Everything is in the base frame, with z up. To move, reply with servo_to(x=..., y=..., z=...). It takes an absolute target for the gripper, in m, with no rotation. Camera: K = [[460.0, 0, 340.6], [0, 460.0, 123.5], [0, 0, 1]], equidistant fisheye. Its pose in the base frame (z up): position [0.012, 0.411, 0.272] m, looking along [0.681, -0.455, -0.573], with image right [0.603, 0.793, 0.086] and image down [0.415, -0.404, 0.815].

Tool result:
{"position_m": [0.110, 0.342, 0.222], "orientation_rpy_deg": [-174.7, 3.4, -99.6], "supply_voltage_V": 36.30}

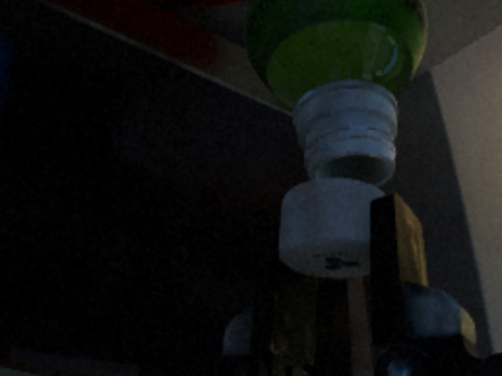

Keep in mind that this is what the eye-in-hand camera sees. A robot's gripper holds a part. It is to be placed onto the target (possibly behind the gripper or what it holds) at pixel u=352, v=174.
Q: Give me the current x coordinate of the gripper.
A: 0.110 m

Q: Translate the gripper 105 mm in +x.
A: servo_to(x=0.215, y=0.342, z=0.222)
